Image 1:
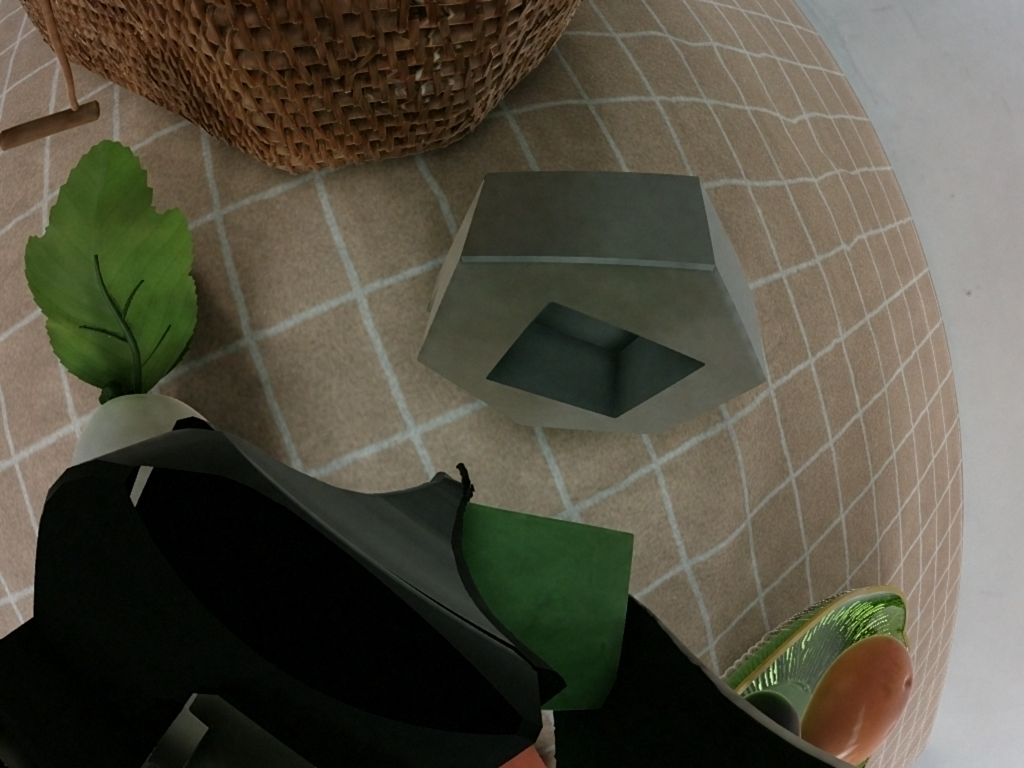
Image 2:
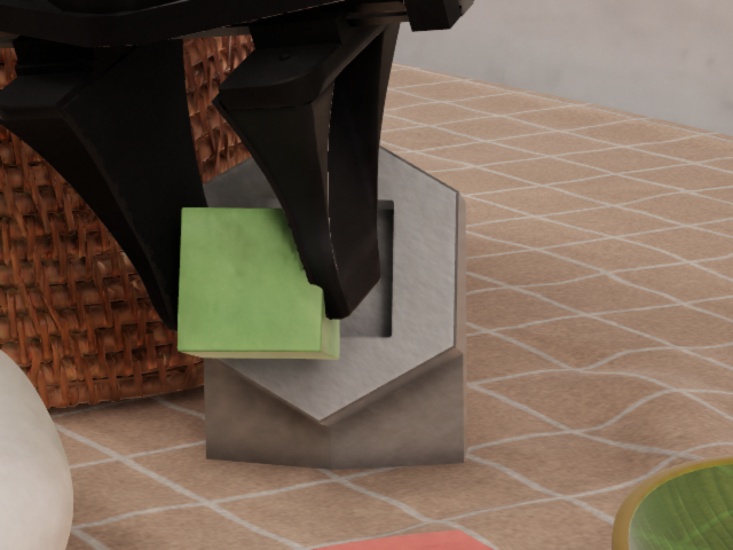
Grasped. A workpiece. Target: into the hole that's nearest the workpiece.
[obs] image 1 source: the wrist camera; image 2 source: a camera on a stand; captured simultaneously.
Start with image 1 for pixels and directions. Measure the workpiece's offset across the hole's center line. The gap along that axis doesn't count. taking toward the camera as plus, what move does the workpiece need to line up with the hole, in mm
+5.1 mm
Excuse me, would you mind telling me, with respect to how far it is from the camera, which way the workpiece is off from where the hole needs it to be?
Too far from the camera
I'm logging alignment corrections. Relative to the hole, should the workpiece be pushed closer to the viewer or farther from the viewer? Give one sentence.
It should be pushed closer to the viewer.
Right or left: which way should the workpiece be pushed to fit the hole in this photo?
It should be pushed to the right.
